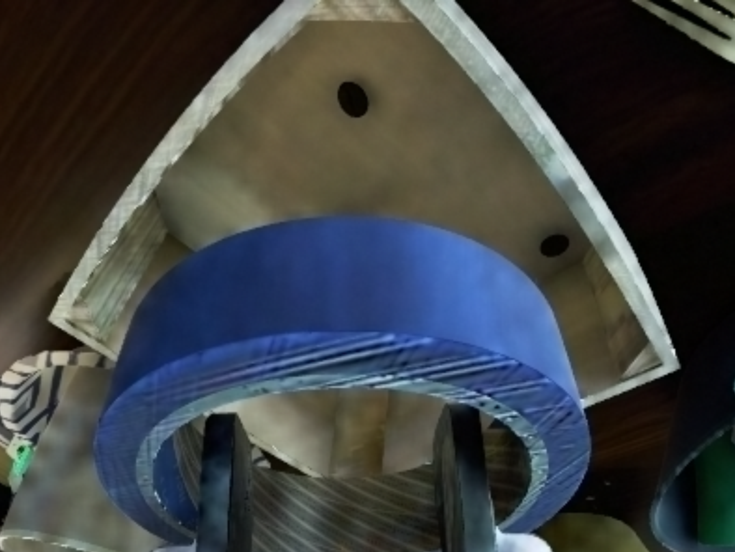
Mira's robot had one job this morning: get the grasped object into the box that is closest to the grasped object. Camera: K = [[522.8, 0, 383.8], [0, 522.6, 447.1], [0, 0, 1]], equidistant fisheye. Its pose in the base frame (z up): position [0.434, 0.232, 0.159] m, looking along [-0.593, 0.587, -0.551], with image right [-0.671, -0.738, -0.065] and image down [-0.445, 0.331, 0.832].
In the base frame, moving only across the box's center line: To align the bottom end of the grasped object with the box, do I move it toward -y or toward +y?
+y

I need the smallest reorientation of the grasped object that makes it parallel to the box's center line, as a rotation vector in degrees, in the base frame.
[-3, 6, 0]

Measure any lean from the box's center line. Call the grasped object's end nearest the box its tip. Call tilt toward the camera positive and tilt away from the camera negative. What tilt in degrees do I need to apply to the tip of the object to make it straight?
-1.7°

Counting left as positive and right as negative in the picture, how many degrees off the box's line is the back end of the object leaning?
-6.7°

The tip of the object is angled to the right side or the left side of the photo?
It is angled to the left side.

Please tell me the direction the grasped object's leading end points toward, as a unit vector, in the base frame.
[0.11, 0.05, -0.99]

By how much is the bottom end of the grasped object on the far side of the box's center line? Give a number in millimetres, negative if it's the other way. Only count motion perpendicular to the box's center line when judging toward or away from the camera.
-2.2

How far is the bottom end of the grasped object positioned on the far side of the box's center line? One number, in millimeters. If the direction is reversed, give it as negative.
-2.2

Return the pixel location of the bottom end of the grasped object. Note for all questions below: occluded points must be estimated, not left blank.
(342, 399)

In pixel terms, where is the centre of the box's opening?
(353, 328)

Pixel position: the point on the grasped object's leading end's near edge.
(373, 210)

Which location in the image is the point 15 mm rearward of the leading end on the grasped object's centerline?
(342, 458)

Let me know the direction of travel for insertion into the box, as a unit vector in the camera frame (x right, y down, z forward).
[0.06, -0.83, 0.55]

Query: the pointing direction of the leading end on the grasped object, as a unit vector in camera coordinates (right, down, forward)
[-0.05, -0.86, 0.51]

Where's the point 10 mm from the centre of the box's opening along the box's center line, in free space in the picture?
(348, 356)

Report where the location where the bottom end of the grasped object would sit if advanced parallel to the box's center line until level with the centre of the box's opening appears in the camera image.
(353, 322)

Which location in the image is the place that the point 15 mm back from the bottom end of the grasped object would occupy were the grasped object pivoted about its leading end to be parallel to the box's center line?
(334, 456)

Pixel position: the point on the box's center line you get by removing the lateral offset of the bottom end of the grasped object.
(341, 405)

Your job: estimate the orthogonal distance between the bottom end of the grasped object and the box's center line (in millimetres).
2.2
